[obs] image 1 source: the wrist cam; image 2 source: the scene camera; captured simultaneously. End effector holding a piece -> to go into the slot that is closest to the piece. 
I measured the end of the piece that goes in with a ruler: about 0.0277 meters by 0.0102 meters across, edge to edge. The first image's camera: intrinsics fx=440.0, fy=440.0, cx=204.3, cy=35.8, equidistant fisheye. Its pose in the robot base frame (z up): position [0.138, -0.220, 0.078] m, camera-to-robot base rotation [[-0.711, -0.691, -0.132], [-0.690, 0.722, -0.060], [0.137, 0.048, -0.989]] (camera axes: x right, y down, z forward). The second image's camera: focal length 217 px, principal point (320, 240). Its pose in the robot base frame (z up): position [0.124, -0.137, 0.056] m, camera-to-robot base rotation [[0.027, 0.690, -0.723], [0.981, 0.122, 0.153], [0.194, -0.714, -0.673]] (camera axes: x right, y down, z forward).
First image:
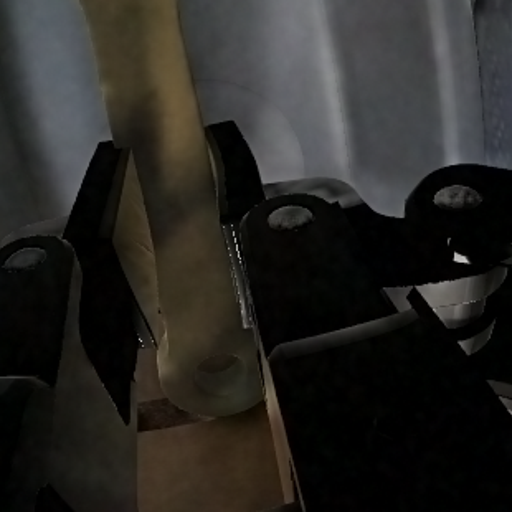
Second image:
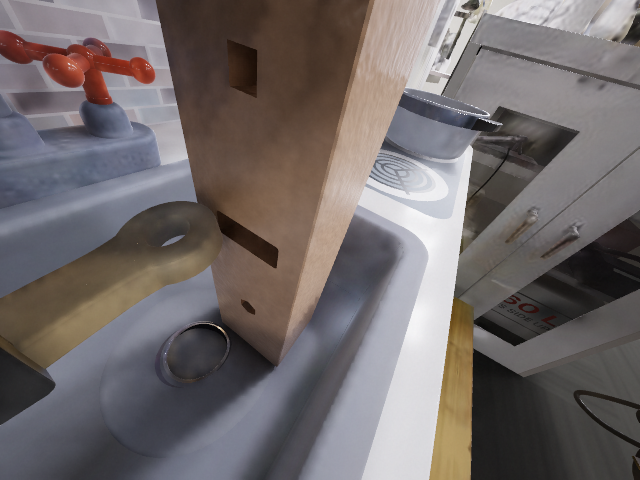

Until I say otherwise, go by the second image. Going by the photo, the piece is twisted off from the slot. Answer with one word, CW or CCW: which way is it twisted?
CCW
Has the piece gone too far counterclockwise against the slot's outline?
Yes
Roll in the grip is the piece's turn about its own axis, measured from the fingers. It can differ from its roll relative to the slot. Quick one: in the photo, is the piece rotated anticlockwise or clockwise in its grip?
It's rotated anticlockwise in its grip.
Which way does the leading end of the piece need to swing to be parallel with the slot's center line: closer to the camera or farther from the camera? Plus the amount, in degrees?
Farther, 7 deg
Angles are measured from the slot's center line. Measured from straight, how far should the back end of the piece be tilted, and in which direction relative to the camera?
7°, toward the camera
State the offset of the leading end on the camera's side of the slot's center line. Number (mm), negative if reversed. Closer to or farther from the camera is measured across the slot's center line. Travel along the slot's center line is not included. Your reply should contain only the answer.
-7
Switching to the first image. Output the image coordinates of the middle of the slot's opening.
(172, 411)
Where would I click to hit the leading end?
(230, 403)
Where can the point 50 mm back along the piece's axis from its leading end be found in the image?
(184, 235)
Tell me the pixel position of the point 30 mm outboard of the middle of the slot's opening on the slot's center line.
(138, 336)
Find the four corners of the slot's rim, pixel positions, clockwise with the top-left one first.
(120, 404), (224, 386), (230, 415), (119, 434)
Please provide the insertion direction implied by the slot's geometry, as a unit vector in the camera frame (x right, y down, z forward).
[0.22, 0.97, 0.08]
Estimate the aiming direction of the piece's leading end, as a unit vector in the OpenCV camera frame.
[0.21, 0.98, -0.07]
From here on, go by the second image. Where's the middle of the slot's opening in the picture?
(246, 239)
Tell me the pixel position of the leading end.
(210, 216)
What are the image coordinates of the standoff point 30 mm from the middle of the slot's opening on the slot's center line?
(161, 297)
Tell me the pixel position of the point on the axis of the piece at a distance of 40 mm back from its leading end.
(76, 299)
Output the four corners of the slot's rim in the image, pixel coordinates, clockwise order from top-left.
(216, 208), (279, 249), (276, 269), (219, 231)
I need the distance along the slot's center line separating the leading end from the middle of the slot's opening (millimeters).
2 mm
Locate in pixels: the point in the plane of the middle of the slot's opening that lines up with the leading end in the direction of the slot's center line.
(215, 213)
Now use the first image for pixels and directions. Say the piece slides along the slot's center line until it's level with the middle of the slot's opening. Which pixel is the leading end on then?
(231, 408)
